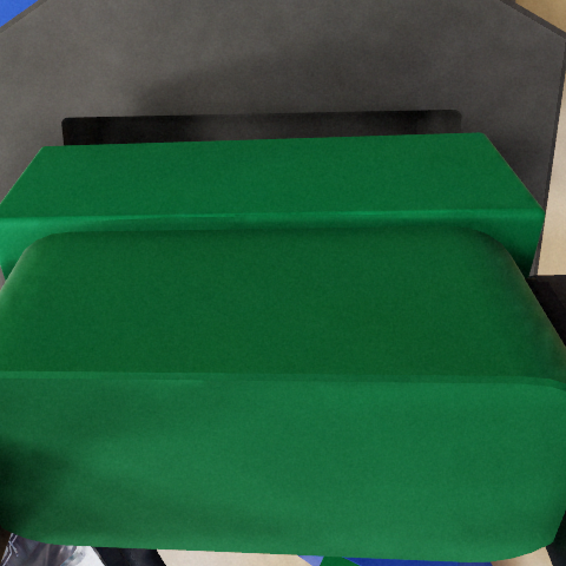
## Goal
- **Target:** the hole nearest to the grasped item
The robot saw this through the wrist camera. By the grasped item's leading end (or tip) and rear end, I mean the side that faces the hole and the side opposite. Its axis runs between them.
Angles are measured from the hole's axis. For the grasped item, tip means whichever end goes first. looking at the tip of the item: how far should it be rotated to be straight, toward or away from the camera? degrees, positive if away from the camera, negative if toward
+14.3°
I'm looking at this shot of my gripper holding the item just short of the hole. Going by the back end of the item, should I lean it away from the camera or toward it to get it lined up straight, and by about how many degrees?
Toward the camera, 14.3°
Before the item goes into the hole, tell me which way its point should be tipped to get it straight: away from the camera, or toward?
Away
